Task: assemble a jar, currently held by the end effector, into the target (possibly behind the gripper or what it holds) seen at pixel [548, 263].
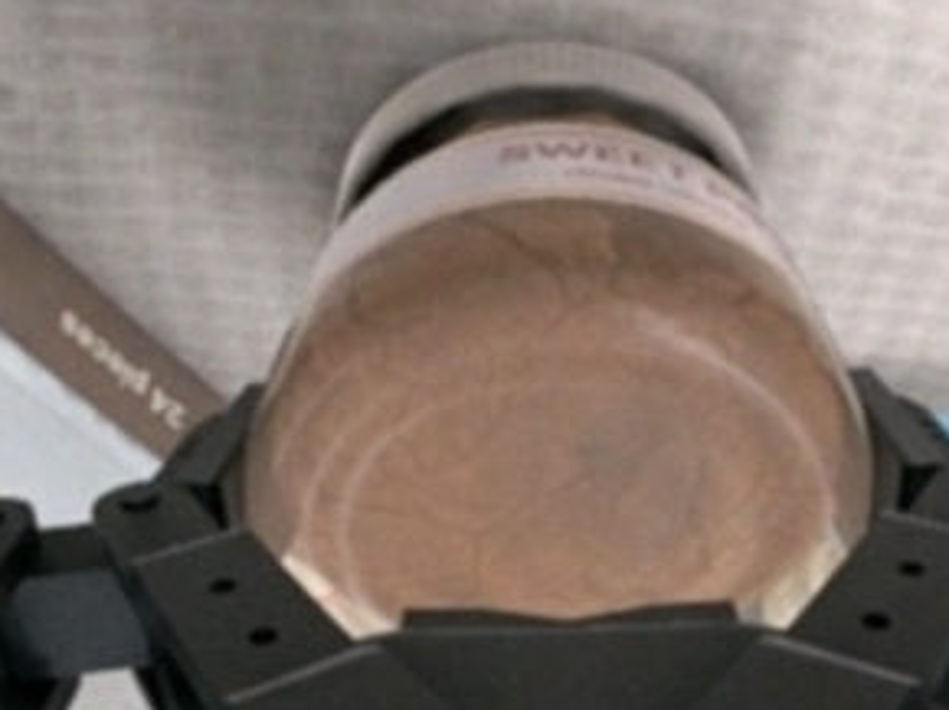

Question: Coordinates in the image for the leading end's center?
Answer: (555, 314)

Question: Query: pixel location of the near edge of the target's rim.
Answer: (542, 86)

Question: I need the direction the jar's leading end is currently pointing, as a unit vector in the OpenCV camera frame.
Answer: [0.00, -0.46, 0.89]

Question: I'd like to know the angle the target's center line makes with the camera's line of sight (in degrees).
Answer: 41

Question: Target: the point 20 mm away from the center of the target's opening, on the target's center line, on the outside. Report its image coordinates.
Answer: (549, 338)

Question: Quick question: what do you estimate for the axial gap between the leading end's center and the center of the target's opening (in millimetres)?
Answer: 14.4

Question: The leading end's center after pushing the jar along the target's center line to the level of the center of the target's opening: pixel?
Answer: (553, 261)

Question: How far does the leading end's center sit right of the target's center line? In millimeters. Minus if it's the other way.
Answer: 1.1

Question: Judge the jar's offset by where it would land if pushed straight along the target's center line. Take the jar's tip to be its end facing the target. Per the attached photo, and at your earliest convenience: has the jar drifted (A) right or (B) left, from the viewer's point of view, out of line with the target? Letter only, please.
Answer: A

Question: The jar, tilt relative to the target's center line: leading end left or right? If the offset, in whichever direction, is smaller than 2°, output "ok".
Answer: ok

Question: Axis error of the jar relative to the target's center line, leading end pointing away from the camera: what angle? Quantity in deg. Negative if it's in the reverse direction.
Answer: 15

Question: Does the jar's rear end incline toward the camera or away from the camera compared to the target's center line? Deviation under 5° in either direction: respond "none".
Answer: Toward
